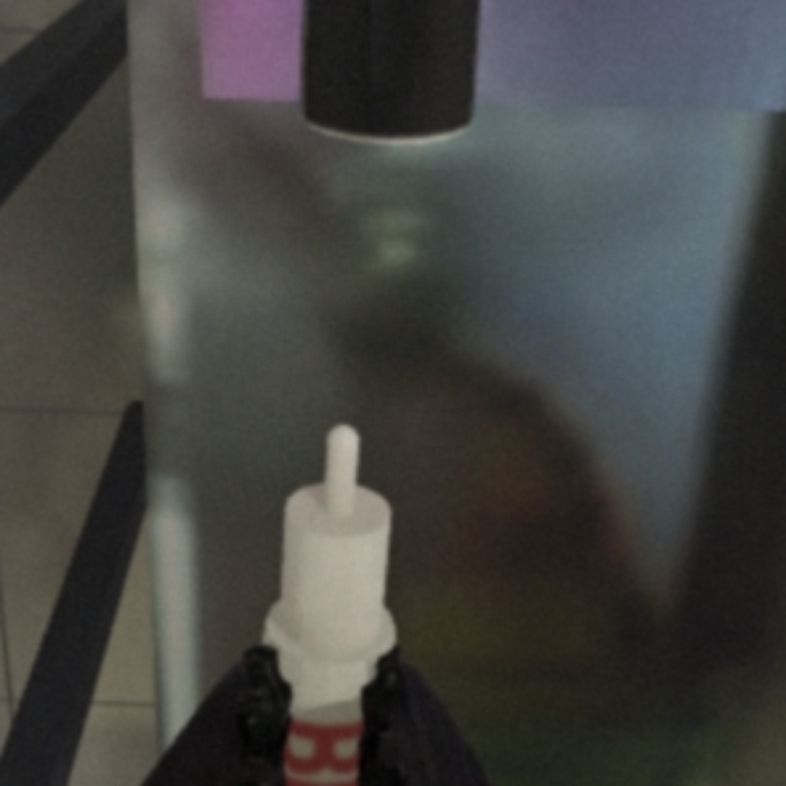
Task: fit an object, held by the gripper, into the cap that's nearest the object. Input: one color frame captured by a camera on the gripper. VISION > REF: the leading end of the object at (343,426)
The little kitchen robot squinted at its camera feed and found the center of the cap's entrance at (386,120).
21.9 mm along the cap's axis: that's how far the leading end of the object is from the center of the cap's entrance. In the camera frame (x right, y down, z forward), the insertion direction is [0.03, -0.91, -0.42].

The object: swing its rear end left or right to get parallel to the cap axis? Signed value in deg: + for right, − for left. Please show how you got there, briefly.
Leading end at (343,426)
30 mm back along its center line: (321,768)
If it were straight, that would be at (333,759)
The difference has a component of 12.0 px left
At about 12.73 px/mm, that's 12.0 / 12.73 = 0.9 mm
Its rear end leans asin(0.9 / 30) = 2° that way, so its leading end points right
Answer: 2
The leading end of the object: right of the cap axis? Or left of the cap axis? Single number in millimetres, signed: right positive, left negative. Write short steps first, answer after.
Leading end at (343,426), cap at (386,120)
Gap along the axis ≈ 21.9 mm
Pushed straight in, it lands at (353,111)
Its miss has a component of 32.8 px left
Scale that way ≈ 16.58 px/mm
Offset = 32.8 / 16.58 = 2.0 mm
Answer: -2.0
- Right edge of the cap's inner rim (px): (459,123)
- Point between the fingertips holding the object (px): (324,716)
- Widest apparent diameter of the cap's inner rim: 146 px
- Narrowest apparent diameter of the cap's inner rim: 38 px
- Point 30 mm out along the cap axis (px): (368,540)
